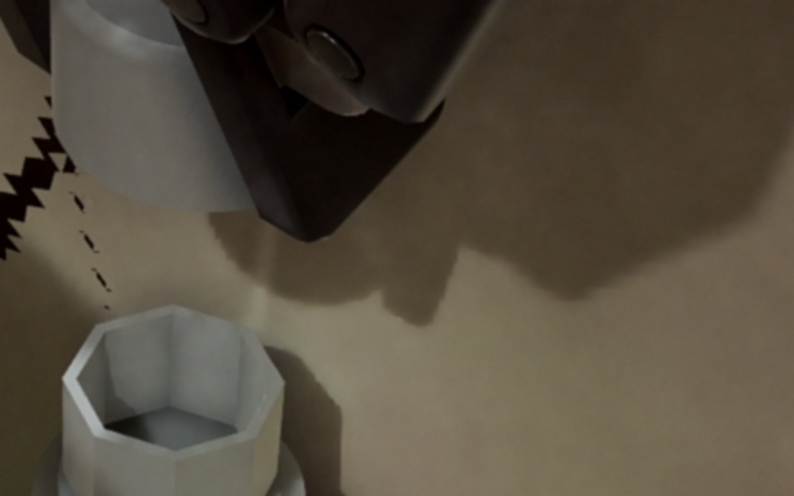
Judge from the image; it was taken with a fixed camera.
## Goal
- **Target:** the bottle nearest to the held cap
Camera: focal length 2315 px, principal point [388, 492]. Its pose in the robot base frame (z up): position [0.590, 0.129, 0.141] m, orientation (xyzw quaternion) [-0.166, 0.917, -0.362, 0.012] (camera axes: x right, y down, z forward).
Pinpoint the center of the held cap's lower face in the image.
[200, 112]

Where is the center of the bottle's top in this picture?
[175, 379]

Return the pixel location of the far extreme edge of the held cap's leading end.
[204, 19]

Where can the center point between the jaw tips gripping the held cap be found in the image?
[221, 79]

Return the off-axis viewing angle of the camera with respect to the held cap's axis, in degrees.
50

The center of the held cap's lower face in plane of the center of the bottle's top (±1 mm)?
no

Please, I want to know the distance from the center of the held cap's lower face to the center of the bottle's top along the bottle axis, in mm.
35

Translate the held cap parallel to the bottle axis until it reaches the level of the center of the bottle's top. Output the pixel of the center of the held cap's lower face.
[188, 354]

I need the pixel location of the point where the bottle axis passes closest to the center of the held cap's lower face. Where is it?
[185, 137]

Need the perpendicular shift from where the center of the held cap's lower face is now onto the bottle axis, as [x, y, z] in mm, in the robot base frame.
[-0.2, 4.3, 0.0]

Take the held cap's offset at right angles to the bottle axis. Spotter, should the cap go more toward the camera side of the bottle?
Yes

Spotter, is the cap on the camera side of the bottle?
No

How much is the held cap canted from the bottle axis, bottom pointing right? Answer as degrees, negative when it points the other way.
0

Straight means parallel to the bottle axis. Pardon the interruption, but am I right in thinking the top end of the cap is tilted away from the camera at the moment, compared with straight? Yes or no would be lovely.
No

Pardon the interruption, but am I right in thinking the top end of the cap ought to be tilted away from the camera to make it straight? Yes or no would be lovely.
Yes

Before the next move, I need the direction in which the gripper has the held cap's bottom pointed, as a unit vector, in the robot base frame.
[0.01, -0.02, -1.00]
